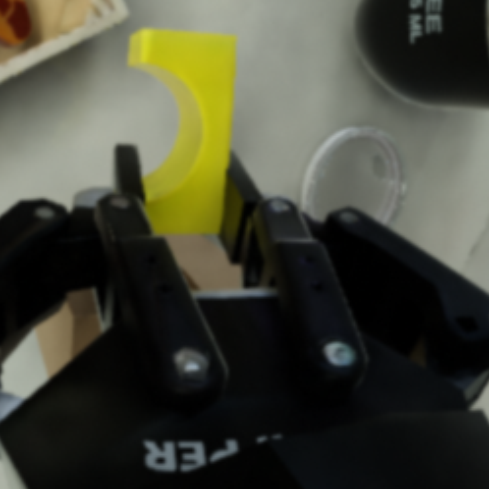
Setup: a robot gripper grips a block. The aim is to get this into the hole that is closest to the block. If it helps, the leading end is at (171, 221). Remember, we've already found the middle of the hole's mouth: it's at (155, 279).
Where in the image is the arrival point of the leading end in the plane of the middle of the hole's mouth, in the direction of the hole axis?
(162, 296)
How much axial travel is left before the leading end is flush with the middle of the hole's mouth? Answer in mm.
27.6 mm
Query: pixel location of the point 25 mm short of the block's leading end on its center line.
(176, 147)
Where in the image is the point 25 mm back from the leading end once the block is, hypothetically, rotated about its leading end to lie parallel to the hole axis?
(178, 147)
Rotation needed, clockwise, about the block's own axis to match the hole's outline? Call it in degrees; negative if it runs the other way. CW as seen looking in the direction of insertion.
-11
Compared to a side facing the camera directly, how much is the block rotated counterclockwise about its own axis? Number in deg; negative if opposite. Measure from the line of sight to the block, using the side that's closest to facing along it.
12
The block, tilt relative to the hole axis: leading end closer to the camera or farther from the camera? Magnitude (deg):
1° closer
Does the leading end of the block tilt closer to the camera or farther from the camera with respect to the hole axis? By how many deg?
1° closer
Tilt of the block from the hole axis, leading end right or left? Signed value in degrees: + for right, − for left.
1
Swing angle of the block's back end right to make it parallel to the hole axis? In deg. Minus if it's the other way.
1
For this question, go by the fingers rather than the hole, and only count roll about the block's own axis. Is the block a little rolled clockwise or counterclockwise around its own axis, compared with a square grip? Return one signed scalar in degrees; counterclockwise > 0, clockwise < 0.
2
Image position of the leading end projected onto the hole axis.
(162, 209)
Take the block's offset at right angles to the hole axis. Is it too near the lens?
Yes
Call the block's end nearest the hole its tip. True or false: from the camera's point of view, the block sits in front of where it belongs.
True
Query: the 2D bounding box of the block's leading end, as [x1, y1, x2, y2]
[121, 208, 219, 235]
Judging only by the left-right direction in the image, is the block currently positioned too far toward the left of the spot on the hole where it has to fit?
No
